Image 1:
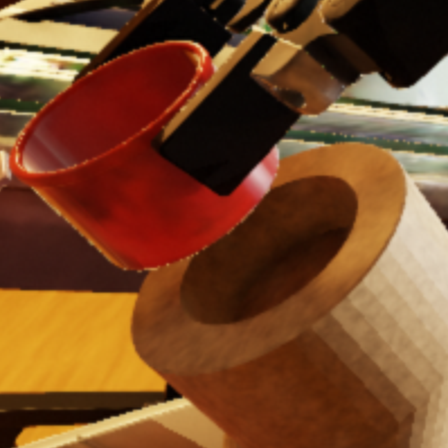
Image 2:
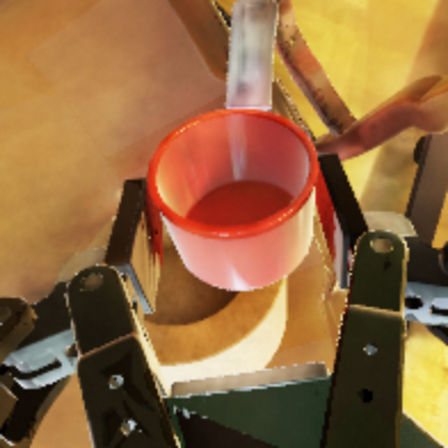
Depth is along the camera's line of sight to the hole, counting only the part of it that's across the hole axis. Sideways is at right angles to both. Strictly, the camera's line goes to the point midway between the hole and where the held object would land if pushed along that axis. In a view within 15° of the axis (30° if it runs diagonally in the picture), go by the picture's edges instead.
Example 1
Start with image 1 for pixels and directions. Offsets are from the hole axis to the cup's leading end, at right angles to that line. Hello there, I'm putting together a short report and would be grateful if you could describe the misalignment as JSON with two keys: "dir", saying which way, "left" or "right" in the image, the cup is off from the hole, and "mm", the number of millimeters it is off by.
{"dir": "left", "mm": 6.0}
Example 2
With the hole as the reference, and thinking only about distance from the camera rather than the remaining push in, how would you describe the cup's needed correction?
Closer to the camera
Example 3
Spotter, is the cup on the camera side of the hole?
No
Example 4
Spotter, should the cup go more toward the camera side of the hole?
Yes
